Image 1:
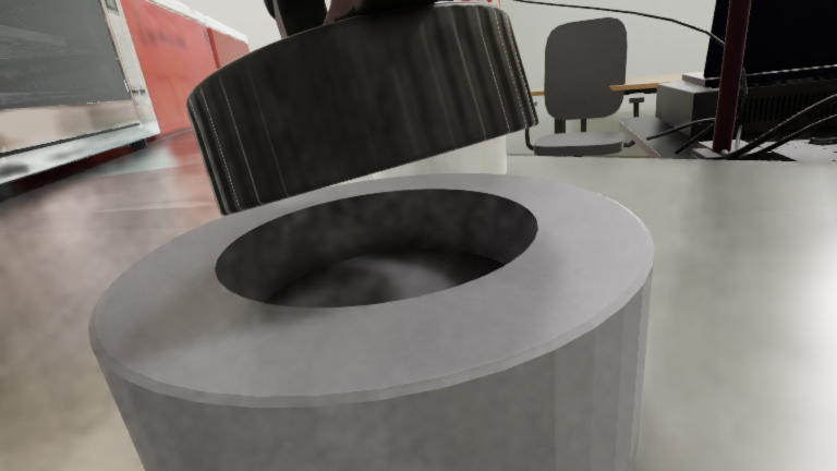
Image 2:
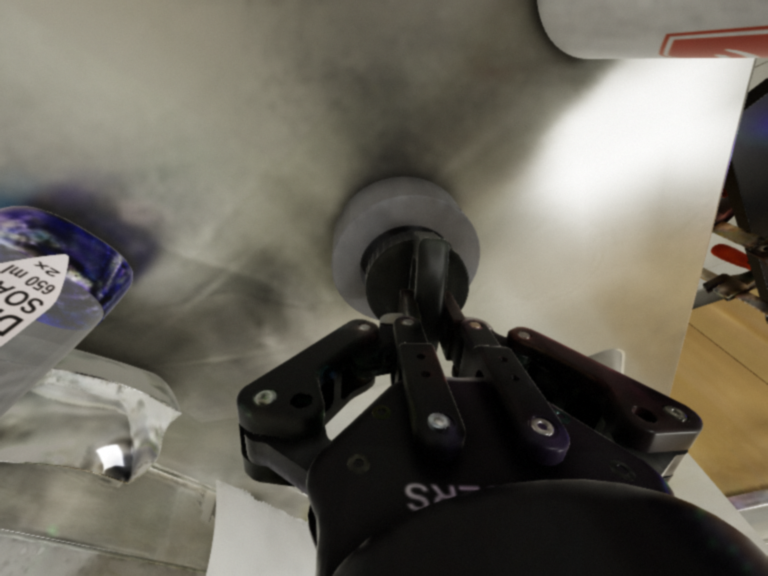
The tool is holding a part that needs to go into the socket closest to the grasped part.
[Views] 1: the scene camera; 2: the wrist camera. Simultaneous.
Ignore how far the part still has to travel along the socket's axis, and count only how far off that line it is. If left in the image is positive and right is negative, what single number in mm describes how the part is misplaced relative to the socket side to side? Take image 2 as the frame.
-3 mm
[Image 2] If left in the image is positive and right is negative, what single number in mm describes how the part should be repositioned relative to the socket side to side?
+3 mm
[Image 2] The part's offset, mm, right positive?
3 mm
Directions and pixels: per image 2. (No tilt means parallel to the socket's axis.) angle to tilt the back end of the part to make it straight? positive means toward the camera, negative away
-14.1°
